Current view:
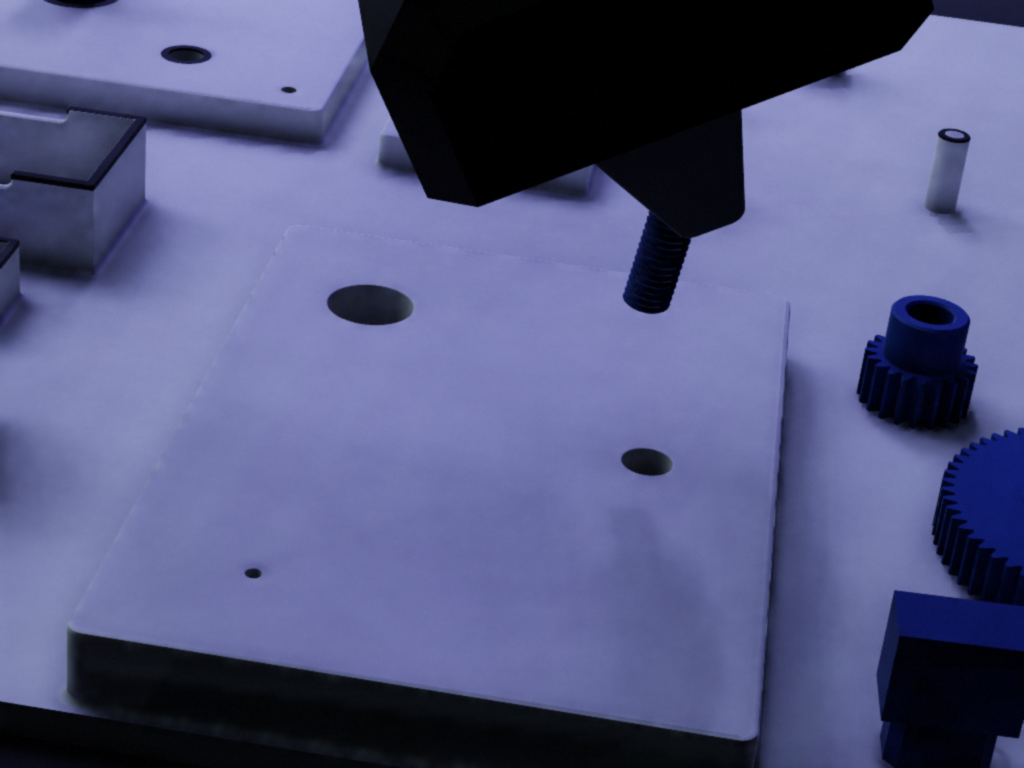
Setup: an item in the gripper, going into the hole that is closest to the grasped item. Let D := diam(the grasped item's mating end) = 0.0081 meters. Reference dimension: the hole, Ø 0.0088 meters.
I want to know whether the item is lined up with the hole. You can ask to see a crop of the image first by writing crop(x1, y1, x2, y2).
crop(460, 190, 820, 550)
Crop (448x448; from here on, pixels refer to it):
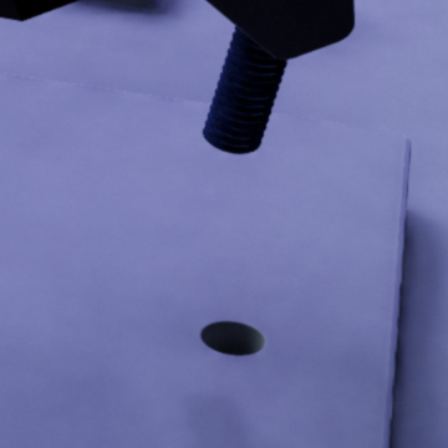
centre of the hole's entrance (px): (233, 337)
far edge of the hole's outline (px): (235, 321)
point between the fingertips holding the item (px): (293, 7)
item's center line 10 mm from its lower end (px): (250, 77)
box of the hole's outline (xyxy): [201, 321, 264, 354]
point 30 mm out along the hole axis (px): (259, 150)
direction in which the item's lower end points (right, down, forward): [-0.23, 0.80, 0.56]
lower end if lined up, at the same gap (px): (260, 143)
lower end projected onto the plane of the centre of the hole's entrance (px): (204, 332)

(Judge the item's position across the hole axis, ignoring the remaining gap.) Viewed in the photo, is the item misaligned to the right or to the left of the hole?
Left

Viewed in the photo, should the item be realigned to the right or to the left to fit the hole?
Right

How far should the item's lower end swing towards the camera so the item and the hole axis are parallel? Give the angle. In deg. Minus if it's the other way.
5
